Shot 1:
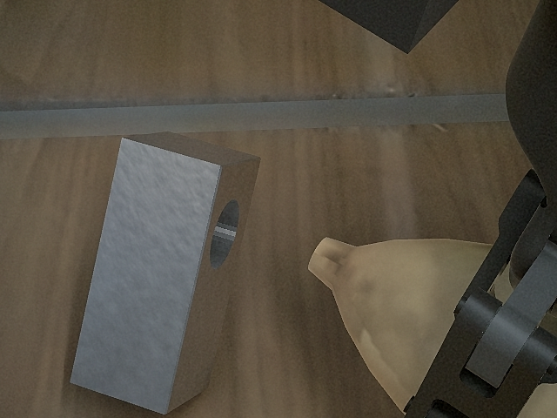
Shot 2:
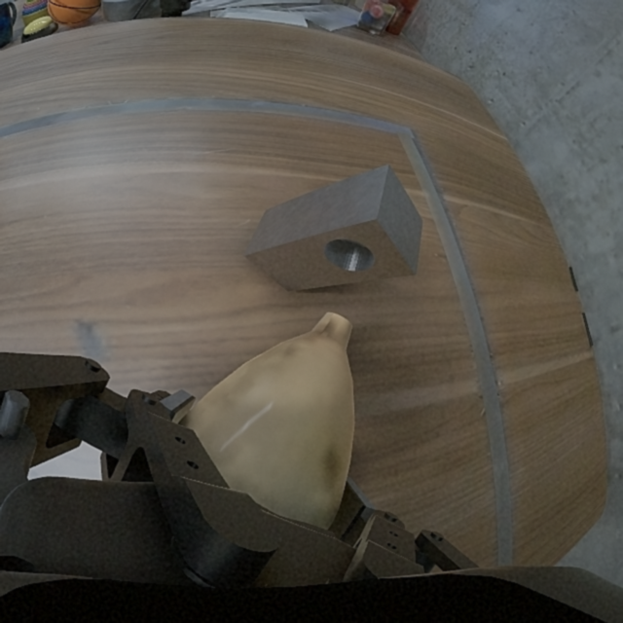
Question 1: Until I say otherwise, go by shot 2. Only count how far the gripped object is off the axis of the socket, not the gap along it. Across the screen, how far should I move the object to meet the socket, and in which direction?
3.7 mm to the left
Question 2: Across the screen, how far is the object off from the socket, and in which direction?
3.7 mm to the right
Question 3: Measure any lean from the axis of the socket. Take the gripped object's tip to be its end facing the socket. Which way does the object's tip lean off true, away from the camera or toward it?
Toward
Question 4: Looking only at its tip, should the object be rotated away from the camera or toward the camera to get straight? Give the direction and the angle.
Away from the camera, 5°
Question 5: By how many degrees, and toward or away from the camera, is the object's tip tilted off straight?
5 degrees, toward the camera.
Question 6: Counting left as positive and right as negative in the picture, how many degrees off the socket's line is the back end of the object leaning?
12°
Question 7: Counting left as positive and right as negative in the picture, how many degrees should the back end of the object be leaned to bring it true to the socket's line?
-12°
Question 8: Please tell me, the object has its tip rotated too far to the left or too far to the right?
Too far to the right.
